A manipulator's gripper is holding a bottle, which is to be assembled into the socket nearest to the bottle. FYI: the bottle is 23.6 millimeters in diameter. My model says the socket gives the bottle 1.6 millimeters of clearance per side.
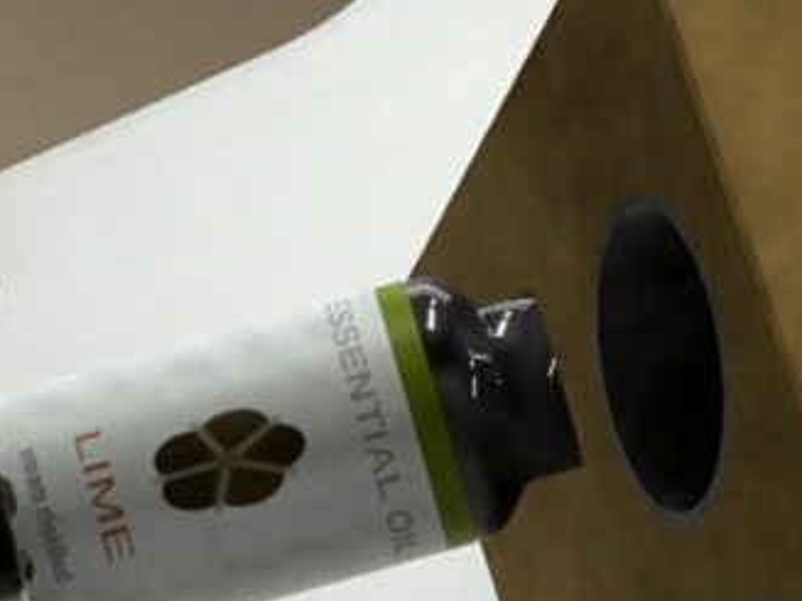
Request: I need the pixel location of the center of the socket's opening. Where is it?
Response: (659, 359)
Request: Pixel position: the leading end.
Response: (558, 377)
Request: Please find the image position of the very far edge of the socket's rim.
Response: (601, 367)
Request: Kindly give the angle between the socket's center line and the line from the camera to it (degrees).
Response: 67
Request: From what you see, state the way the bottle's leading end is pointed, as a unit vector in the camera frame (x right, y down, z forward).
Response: [0.96, -0.27, 0.00]
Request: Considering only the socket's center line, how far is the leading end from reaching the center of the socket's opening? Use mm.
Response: 9 mm
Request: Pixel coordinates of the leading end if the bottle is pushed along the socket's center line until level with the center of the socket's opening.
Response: (657, 363)
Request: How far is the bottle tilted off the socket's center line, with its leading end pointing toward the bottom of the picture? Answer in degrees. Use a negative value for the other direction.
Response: -8
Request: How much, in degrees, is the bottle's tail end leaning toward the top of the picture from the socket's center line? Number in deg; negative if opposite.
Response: -8
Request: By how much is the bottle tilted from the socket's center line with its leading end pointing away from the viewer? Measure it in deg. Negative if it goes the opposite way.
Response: -21
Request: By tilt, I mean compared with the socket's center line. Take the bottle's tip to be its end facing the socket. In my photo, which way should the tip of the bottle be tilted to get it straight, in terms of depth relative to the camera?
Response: Away from the camera
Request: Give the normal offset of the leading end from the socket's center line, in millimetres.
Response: 1
